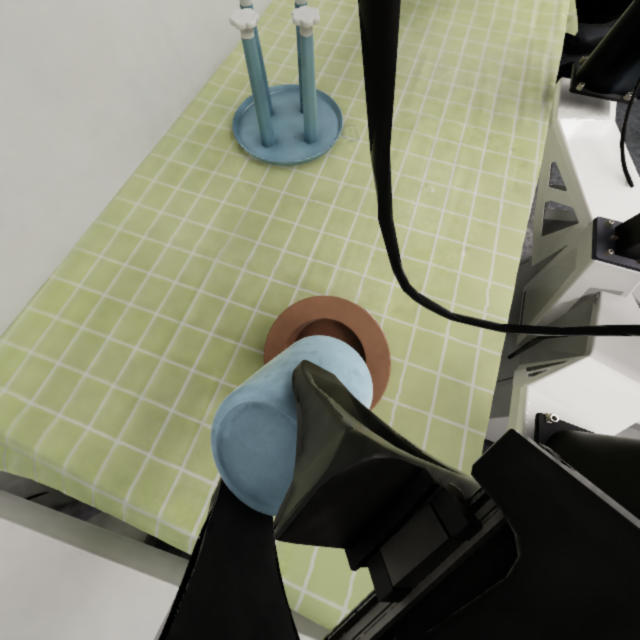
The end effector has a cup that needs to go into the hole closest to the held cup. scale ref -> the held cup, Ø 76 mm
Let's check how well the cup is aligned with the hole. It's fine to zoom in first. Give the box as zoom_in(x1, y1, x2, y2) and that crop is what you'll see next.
zoom_in(230, 240, 470, 480)
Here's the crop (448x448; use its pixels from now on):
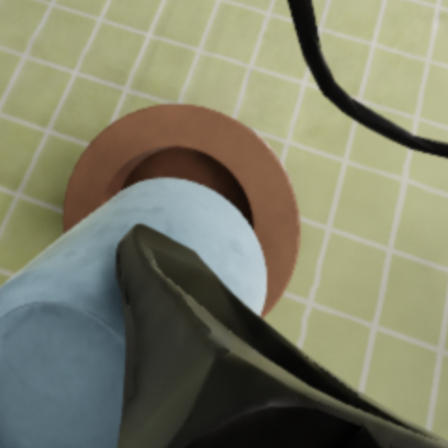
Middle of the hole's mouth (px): x=172, y=226
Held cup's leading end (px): x=170, y=271
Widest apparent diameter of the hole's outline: 161 px
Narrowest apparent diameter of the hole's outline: 152 px
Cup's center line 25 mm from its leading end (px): x=149, y=296
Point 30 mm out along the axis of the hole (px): x=155, y=239

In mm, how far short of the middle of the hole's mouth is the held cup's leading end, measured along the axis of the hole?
Unclear at this size: about 31 to 53 mm. A closer look would settle it.
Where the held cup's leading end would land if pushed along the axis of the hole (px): x=189, y=250
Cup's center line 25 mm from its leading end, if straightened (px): x=152, y=292

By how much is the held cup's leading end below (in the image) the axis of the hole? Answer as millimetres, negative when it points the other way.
11

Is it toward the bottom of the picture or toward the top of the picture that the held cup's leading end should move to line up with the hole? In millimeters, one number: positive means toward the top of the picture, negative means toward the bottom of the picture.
11

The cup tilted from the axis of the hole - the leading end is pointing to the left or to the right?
Right

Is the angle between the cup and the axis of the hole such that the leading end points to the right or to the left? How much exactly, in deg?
Right, 3 deg

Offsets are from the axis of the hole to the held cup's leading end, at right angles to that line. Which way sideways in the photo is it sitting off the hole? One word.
right

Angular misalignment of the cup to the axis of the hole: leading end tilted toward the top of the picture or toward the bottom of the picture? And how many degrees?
Up, 4 deg

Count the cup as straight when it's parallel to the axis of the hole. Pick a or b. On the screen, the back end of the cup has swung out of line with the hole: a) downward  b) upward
a
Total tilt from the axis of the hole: 5 deg
